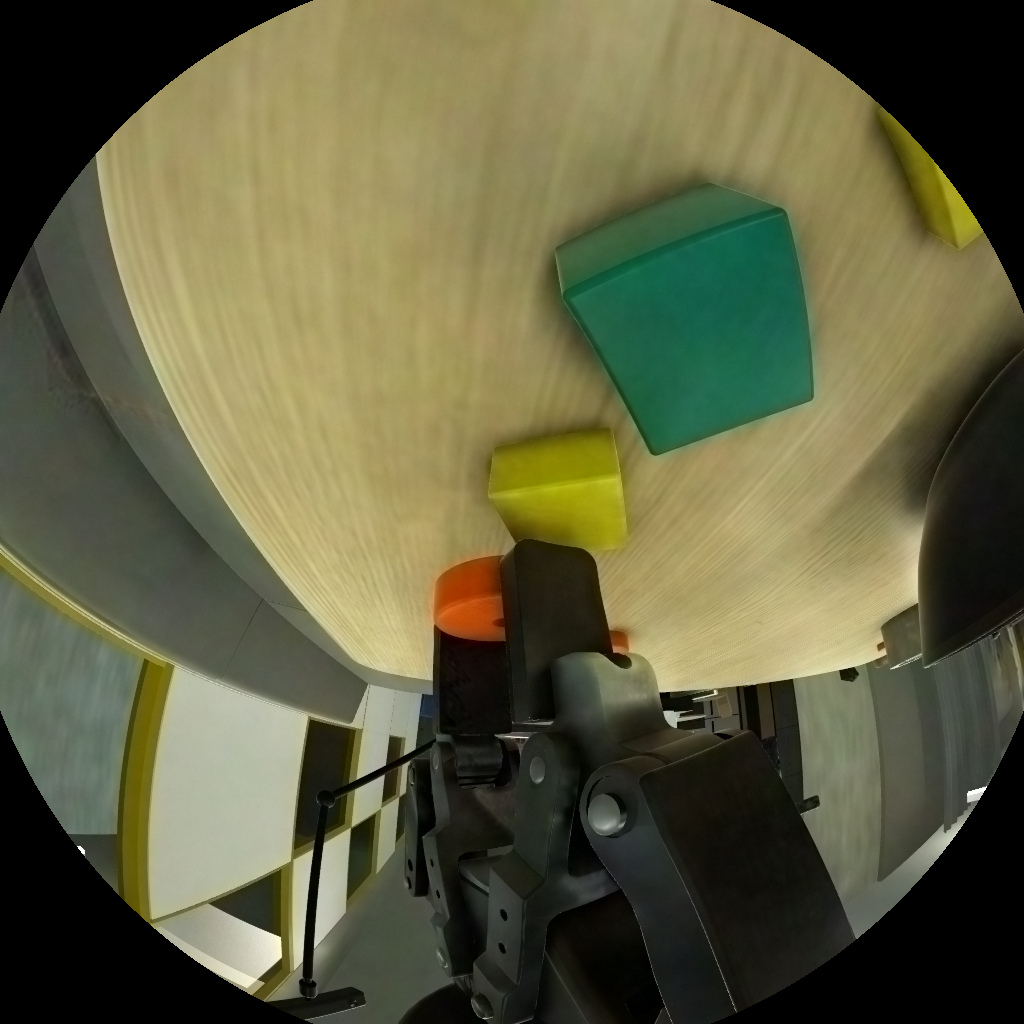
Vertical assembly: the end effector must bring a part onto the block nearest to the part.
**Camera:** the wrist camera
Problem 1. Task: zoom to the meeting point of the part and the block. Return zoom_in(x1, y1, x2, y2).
zoom_in(320, 330, 680, 690)
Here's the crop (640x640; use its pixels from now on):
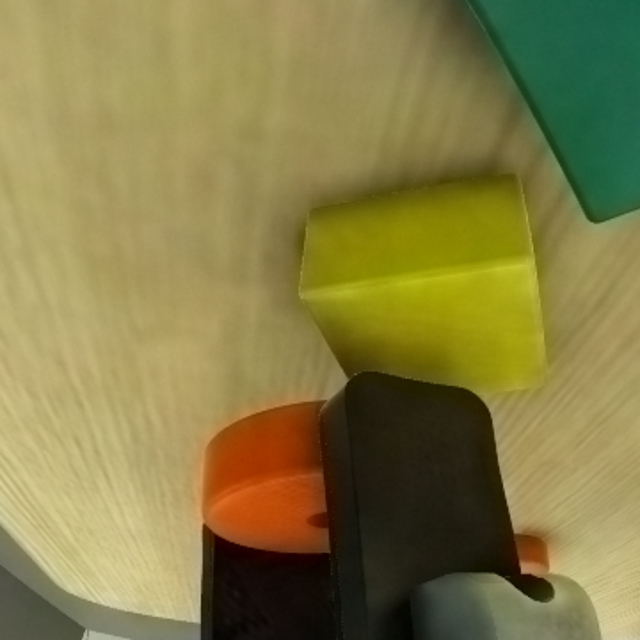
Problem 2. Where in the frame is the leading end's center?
[327, 455]
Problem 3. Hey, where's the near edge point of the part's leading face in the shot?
[319, 396]
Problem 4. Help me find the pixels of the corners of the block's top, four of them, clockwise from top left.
[294, 295], [535, 258], [549, 388], [362, 410]
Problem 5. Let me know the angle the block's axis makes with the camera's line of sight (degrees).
56
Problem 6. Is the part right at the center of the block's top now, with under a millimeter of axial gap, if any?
no
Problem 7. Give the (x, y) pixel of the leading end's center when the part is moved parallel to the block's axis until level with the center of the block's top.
[331, 388]
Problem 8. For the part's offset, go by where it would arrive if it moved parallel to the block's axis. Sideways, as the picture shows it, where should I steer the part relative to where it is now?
Further right
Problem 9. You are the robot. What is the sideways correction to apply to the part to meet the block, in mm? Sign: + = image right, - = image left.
+15.3 mm
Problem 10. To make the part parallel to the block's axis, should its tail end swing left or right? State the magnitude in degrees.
7° left
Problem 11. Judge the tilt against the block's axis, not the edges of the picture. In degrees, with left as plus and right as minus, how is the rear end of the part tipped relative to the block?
-7°
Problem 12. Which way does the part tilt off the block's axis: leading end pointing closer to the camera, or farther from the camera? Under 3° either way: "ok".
ok
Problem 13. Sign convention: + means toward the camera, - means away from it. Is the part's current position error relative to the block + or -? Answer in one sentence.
The error is -.
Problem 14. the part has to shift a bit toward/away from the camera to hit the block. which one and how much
toward, 12.3 mm
